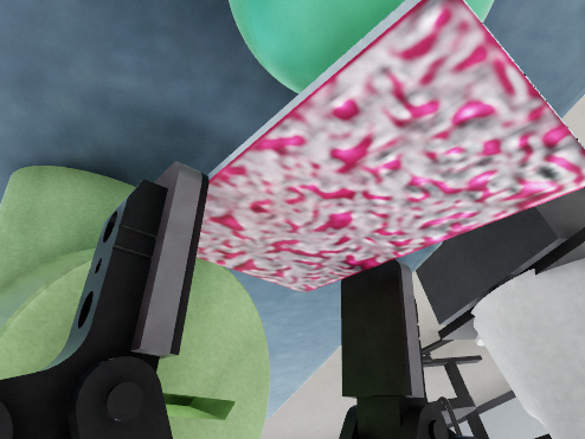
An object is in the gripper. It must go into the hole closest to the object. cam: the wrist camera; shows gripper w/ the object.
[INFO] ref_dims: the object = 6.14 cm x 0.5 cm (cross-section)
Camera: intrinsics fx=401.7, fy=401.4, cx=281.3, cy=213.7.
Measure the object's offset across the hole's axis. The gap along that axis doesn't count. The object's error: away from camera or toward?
Away from the camera.

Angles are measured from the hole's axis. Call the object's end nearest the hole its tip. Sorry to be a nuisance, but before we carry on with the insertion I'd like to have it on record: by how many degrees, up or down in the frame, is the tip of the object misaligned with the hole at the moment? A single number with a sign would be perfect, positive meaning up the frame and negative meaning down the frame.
-15°

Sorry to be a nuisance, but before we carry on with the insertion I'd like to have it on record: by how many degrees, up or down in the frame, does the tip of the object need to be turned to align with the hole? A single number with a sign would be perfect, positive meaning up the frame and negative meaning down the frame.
+15°

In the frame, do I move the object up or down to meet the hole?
down

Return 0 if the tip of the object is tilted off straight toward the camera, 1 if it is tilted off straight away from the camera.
1

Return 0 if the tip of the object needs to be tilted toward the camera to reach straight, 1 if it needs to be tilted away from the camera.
0

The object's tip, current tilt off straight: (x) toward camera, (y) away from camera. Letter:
y
